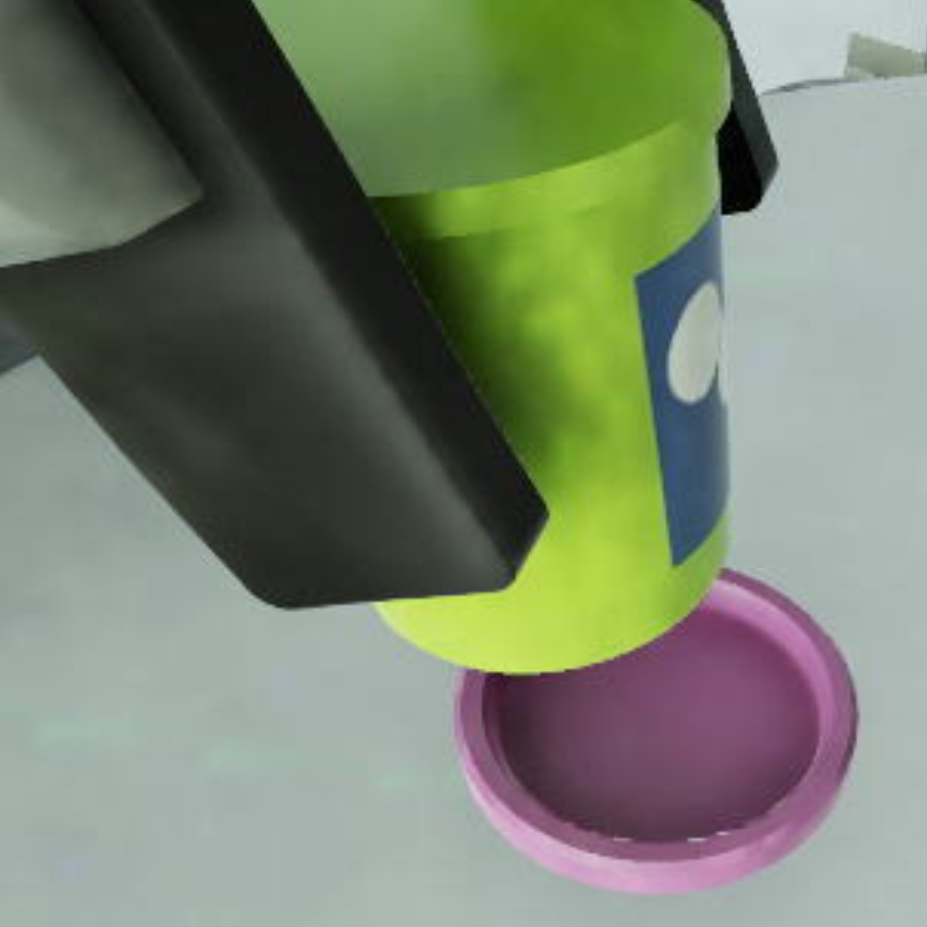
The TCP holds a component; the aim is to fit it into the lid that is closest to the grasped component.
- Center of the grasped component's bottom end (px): [558, 550]
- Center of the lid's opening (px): [661, 694]
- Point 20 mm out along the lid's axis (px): [653, 573]
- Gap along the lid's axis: 24 mm
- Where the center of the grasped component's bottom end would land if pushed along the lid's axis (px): [580, 698]
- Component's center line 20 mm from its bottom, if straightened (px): [533, 381]
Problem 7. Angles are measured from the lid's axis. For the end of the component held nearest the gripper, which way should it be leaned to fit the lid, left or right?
right
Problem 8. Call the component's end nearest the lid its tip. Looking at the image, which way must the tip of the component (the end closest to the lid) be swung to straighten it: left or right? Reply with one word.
left
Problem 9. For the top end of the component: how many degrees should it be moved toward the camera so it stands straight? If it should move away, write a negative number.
+4°
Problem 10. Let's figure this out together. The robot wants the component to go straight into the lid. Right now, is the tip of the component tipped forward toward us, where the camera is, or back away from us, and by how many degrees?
Forward toward us, 4 degrees.
